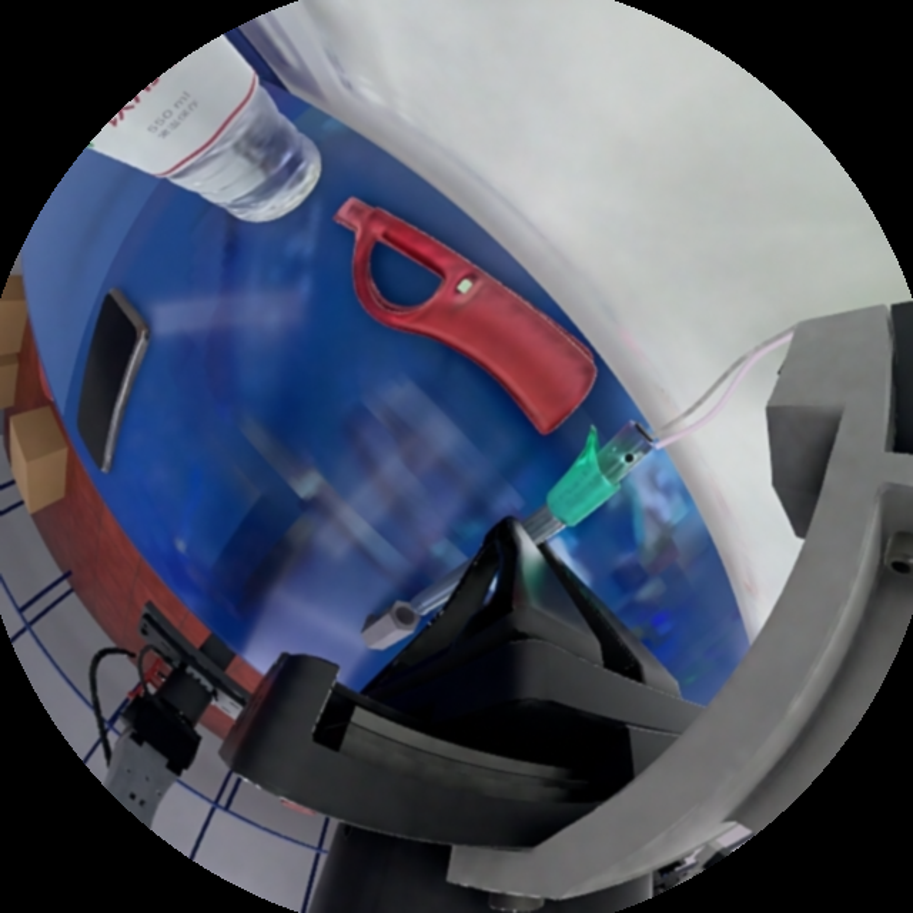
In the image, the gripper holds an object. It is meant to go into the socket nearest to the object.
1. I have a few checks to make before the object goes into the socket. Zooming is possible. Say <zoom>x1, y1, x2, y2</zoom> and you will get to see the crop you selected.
<zoom>340, 540, 490, 690</zoom>
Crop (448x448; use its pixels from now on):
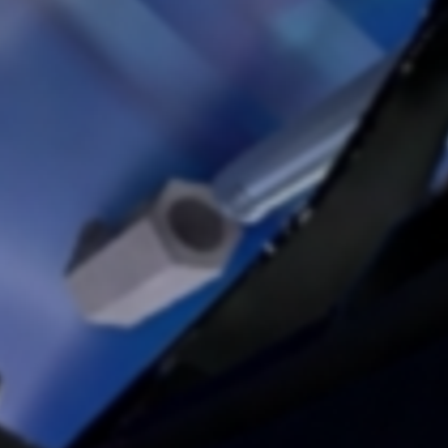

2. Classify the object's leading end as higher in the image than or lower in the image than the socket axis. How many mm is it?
0 mm

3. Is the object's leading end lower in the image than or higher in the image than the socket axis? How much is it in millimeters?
0 mm

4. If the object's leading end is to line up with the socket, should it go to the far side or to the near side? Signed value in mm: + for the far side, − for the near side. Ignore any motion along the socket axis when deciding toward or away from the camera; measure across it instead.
5

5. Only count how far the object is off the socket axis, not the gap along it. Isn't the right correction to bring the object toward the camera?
No

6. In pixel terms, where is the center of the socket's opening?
(196, 225)

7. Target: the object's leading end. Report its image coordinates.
(234, 198)

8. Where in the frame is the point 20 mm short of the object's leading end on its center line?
(295, 159)

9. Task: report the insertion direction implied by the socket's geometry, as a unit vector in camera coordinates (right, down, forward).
[-0.55, 0.66, 0.51]

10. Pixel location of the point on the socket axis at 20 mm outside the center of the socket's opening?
(247, 188)

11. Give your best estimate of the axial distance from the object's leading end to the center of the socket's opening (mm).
21 mm

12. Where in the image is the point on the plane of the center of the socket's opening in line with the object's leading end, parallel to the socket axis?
(180, 237)
